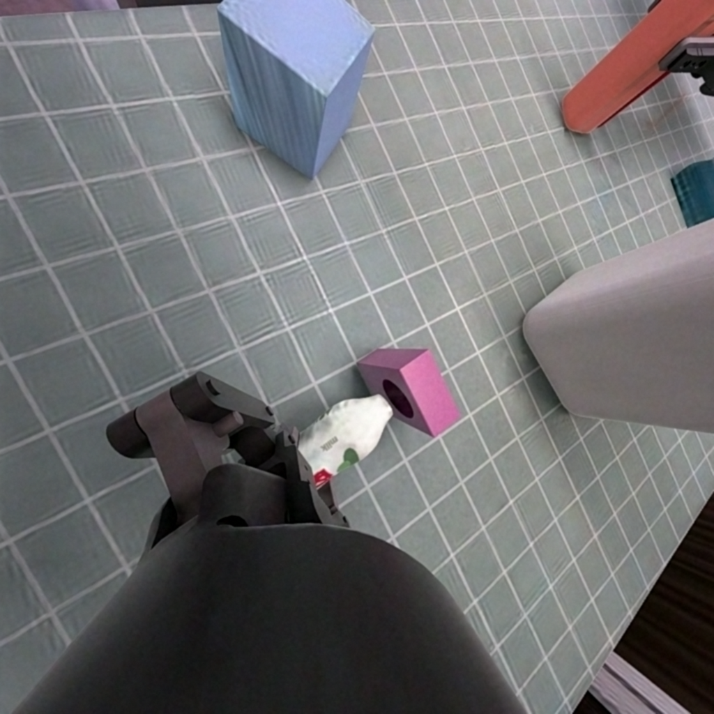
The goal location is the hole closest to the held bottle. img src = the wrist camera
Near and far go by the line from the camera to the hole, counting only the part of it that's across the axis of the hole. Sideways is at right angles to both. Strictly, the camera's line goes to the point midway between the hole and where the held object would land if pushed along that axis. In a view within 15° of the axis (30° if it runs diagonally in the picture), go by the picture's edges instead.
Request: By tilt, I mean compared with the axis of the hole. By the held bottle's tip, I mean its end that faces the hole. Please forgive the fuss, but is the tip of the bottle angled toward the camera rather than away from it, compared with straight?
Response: Yes
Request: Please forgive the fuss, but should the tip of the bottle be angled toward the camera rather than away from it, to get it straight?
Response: No
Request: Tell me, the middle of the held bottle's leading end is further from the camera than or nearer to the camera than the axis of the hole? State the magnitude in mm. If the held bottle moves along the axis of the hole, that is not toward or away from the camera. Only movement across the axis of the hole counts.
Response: further, 8.0 mm
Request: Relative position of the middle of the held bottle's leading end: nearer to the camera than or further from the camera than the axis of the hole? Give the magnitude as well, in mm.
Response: further, 8.0 mm
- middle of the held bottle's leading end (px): (385, 403)
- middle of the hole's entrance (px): (397, 398)
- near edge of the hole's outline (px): (404, 393)
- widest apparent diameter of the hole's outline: 48 px
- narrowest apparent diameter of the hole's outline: 16 px
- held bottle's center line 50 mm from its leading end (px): (325, 447)
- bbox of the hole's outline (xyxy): [382, 379, 413, 418]
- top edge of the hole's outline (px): (383, 380)
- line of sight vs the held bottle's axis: 77°
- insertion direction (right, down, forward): [0.80, -0.52, 0.30]
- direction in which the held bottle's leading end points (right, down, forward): [0.82, -0.53, 0.23]
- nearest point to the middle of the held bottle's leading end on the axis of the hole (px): (390, 403)
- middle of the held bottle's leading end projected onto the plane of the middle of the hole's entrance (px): (392, 398)
